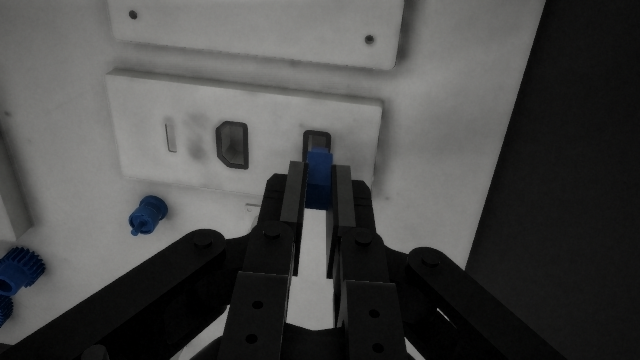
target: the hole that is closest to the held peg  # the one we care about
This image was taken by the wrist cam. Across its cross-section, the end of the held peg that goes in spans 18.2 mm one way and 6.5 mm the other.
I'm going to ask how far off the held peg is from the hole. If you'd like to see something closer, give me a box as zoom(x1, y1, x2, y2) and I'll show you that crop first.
zoom(240, 110, 370, 240)
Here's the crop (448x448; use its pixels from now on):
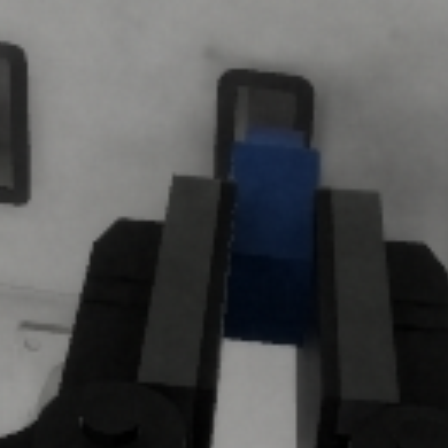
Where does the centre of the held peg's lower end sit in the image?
[267, 201]
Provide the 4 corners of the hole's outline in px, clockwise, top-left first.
[235, 84], [297, 92], [286, 229], [228, 221]
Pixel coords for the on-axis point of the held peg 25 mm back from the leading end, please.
[266, 293]
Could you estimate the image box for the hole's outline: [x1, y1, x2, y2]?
[228, 84, 297, 229]
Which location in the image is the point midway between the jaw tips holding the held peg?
[267, 294]
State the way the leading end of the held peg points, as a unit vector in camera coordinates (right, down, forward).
[0.00, -0.40, 0.92]
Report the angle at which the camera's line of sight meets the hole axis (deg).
31 deg
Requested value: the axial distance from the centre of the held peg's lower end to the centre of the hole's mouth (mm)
12.7 mm
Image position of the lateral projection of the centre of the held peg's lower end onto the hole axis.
[244, 211]
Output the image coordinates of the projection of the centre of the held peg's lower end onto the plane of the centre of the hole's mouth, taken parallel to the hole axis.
[284, 148]
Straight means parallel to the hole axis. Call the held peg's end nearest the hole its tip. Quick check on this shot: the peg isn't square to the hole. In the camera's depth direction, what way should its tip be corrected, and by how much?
Toward the camera, 11°
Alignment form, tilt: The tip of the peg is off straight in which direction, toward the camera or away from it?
The tip is off straight by 11° away from the camera.
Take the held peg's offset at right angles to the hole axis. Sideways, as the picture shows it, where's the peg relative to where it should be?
Too far right
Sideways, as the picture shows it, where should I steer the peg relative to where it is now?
Further left
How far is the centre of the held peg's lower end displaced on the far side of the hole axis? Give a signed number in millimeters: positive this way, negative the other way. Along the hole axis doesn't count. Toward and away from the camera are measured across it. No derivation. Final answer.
-2.4
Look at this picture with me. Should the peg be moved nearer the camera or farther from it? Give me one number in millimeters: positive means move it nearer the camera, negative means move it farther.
-2.4 mm
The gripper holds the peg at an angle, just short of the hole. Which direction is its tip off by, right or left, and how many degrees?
Left, 6 degrees
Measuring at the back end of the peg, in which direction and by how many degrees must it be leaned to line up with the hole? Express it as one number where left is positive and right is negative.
+6°
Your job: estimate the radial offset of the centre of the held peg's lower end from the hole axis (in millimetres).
3.3 mm
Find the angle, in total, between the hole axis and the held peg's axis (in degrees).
12 deg
